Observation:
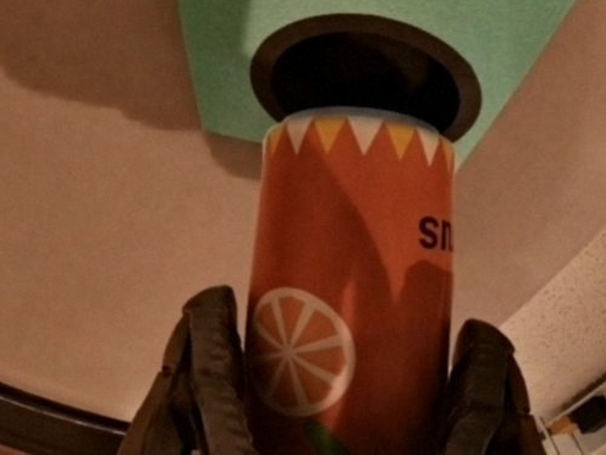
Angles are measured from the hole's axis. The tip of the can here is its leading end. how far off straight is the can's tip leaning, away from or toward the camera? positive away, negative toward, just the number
-15°

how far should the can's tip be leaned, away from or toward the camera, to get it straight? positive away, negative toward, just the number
+15°

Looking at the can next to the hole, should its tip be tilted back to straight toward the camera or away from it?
Its tip should be tilted back away from the camera.

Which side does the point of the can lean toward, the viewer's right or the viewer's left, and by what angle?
The viewer's left, 6°

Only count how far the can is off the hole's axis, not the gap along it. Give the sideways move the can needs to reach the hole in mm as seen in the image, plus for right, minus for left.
-1 mm

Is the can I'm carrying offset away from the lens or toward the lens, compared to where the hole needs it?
It's offset away from the lens.
